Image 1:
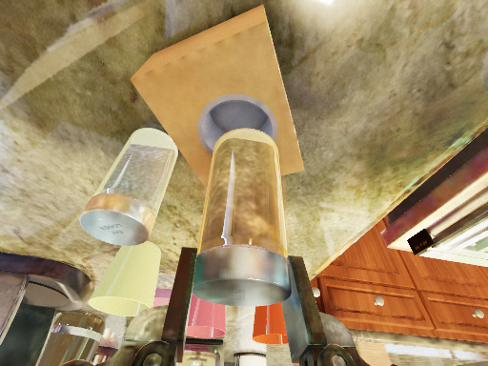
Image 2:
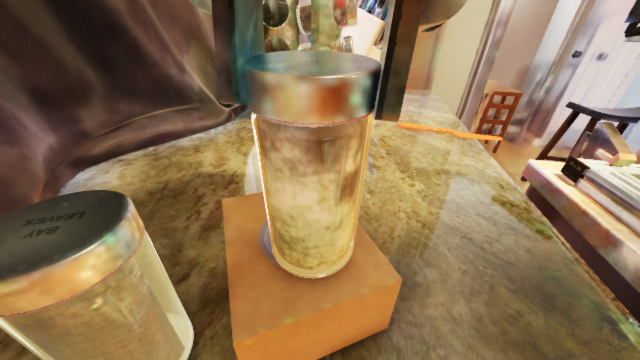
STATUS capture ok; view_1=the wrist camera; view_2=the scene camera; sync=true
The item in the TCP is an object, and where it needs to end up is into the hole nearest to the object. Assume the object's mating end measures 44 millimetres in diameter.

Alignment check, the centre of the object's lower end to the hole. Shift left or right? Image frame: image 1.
left
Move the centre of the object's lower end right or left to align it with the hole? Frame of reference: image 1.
left
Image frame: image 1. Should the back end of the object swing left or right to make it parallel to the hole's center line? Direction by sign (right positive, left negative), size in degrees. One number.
0
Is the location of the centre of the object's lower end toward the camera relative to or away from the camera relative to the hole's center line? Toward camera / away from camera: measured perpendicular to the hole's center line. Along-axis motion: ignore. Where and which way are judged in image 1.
away
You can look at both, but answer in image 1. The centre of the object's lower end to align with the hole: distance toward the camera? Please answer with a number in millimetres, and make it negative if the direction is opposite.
12.4
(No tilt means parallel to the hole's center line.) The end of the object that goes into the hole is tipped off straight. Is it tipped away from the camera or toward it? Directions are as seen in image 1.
toward
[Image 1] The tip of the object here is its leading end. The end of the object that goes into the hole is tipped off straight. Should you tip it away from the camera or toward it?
away
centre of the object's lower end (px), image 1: (245, 152)
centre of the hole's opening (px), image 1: (237, 133)
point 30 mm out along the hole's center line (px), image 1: (235, 162)
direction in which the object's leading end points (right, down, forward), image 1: [0.03, -0.77, 0.64]
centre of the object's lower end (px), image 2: (313, 243)
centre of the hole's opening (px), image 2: (303, 232)
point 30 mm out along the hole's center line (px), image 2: (302, 191)
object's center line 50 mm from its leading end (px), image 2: (312, 167)
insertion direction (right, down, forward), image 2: [-0.02, 0.85, 0.52]
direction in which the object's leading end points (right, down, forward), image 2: [-0.02, 0.81, 0.59]
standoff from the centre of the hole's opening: 3.9 mm
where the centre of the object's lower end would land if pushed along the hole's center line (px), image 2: (312, 248)
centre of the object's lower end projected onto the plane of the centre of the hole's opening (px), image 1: (246, 148)
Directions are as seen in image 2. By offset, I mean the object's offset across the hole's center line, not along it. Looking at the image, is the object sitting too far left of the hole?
No
